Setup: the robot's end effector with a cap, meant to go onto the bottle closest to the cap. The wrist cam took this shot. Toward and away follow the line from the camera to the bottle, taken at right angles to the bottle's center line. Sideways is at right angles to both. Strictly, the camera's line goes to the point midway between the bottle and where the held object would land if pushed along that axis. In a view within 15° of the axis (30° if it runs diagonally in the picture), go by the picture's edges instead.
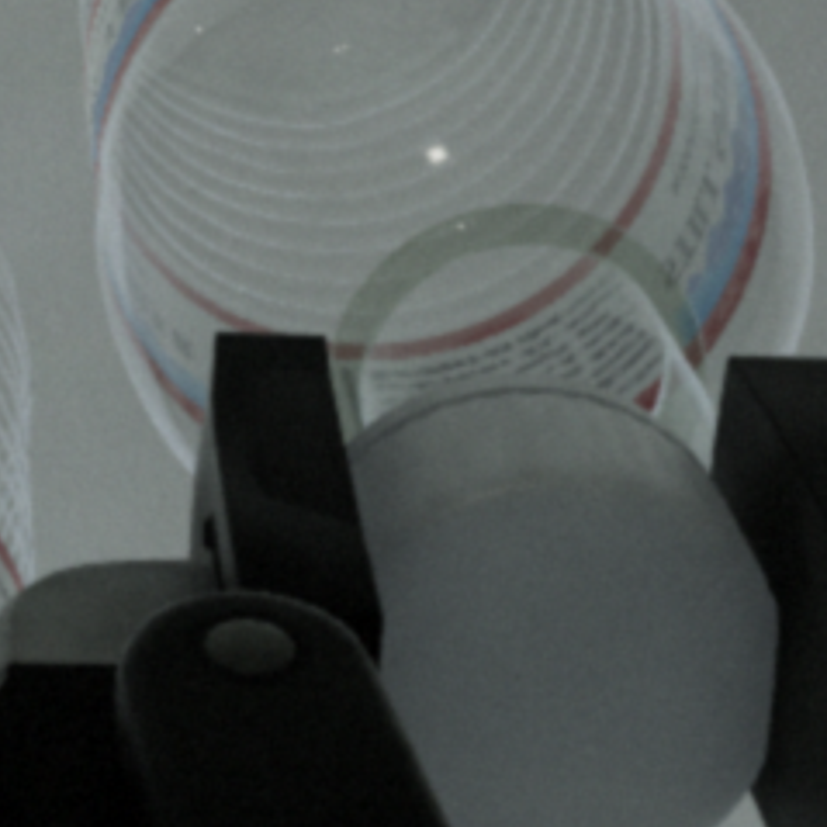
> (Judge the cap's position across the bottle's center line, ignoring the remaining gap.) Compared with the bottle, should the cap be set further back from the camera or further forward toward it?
Further back
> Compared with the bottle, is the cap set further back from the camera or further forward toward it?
Further forward
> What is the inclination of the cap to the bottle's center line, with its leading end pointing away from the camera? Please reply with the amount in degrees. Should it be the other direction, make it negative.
+3.2
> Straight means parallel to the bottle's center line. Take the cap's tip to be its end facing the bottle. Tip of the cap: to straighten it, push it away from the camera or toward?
Toward
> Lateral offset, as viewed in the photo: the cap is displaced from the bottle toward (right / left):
Left
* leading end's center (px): (509, 584)
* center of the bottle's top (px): (518, 387)
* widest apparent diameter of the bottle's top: 383 px
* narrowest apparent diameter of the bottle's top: 342 px
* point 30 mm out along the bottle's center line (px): (601, 570)
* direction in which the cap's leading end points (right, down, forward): [-0.02, -0.27, 0.96]
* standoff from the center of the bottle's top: 41 mm
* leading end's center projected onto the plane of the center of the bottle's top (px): (411, 328)
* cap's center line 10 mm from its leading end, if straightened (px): (541, 666)
